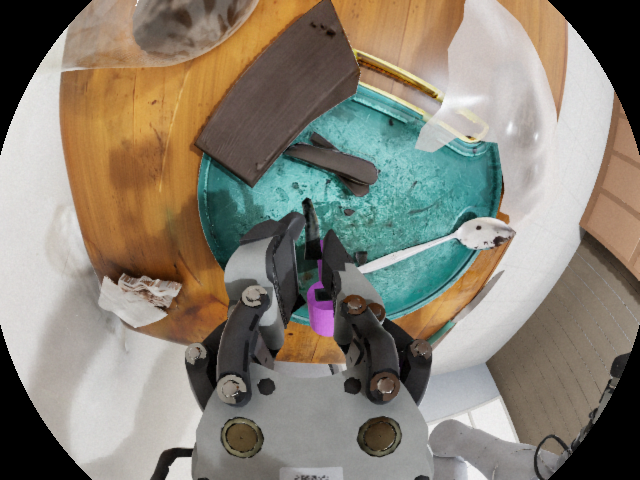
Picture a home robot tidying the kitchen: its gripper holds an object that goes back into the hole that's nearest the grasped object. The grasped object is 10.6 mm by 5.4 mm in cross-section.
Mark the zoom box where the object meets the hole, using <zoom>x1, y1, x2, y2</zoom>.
<zoom>220, 190, 370, 340</zoom>
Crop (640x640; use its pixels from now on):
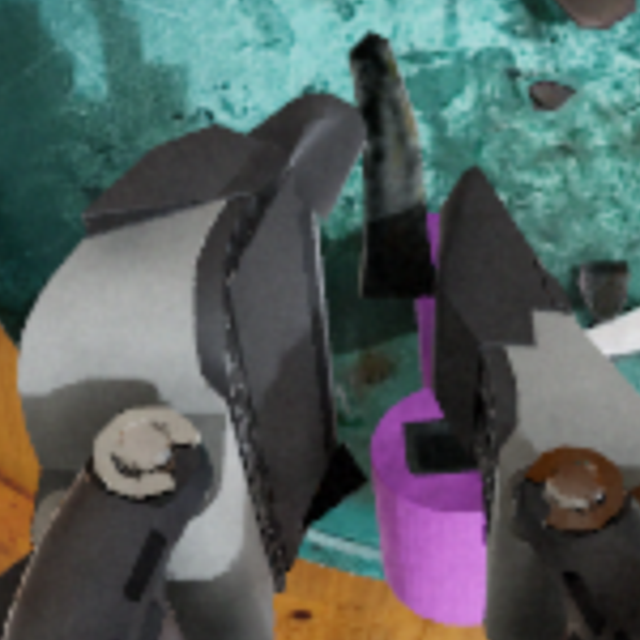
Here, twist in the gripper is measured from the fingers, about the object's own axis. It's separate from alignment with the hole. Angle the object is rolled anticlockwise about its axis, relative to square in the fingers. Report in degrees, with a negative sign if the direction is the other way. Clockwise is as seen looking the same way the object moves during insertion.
1
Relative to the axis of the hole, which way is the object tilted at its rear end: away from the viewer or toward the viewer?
Toward
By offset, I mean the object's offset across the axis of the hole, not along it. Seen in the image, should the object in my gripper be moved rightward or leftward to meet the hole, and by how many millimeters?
Rightward, 8.7 mm
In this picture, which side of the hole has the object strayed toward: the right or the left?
It has strayed toward the left.
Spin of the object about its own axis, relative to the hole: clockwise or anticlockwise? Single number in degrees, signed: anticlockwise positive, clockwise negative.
-3
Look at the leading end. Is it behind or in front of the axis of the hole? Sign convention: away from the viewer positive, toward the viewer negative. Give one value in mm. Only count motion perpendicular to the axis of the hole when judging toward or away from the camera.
-1.8
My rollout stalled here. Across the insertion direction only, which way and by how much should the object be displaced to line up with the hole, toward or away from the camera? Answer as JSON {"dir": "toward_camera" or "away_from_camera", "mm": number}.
{"dir": "away_from_camera", "mm": 1.8}
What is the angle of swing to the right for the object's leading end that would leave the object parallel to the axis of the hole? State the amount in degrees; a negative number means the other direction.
-1
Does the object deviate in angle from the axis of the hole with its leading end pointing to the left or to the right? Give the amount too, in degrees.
Right, 1 degree
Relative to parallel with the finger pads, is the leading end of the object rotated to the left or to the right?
Right
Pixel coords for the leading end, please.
(397, 290)
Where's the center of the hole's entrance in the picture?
(463, 443)
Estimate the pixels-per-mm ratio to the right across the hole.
6.2
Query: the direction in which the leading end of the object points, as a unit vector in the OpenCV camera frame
[0.05, 0.78, 0.62]
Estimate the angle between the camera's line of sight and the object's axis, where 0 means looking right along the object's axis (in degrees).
47 degrees
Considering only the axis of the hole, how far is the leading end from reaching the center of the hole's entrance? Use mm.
33.1 mm
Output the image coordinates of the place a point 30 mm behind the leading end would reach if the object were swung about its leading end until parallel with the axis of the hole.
(385, 94)
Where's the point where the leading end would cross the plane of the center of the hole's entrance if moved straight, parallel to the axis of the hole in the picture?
(409, 454)
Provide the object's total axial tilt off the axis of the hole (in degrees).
6 degrees
